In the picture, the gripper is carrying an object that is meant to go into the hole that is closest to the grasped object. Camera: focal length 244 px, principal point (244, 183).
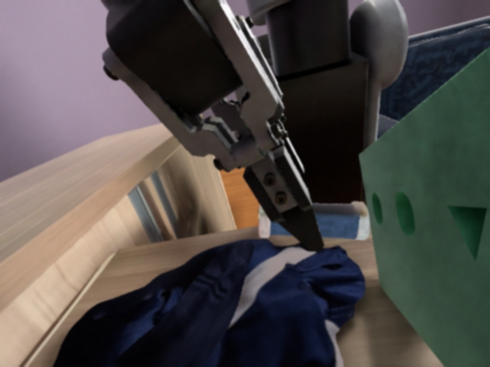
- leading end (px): (364, 220)
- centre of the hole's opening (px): (404, 213)
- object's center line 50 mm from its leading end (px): (271, 219)
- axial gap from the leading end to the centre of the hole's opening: 19 mm
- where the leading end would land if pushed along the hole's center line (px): (403, 216)
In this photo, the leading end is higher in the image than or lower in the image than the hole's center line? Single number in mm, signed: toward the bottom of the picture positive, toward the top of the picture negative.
2
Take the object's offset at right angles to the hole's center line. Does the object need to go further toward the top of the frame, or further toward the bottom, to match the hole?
Further toward the top
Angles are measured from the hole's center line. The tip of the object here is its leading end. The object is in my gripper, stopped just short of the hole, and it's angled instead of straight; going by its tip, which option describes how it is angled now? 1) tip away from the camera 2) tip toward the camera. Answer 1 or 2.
1
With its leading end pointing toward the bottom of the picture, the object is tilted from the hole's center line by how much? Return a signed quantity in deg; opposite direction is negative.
6
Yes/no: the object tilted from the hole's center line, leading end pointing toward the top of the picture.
no
